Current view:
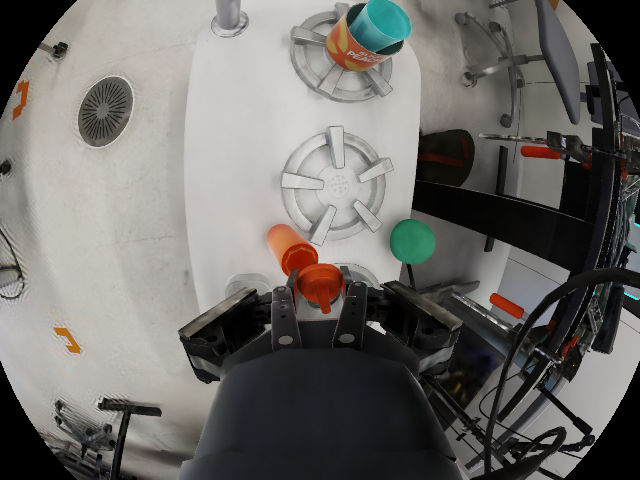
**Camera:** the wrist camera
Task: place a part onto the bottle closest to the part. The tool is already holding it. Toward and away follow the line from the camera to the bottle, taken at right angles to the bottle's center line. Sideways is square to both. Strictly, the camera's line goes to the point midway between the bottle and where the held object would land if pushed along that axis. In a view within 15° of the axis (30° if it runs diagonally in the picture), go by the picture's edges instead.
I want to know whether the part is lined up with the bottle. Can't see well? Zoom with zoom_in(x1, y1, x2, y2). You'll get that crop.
zoom_in(240, 220, 360, 340)
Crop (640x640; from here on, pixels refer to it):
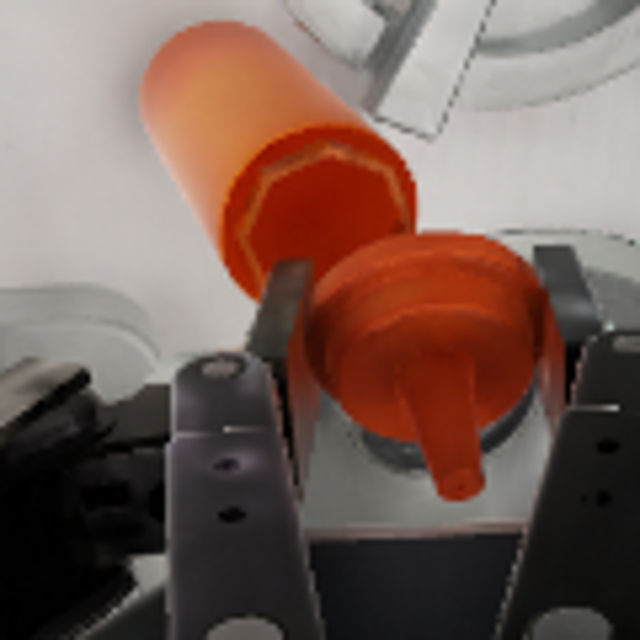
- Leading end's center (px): [425, 318]
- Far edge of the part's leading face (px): [474, 387]
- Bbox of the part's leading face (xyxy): [302, 228, 546, 397]
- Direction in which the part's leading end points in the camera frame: [-0.09, -0.59, 0.80]
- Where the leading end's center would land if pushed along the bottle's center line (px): [367, 231]
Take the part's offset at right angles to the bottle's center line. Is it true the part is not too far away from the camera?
No
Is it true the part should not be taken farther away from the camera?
Yes
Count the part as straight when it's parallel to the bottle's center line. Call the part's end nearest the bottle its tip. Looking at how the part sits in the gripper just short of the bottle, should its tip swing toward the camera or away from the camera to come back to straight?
Its tip should swing 10° away from the camera.
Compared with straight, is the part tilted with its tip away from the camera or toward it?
It's tilted with its tip toward the camera.
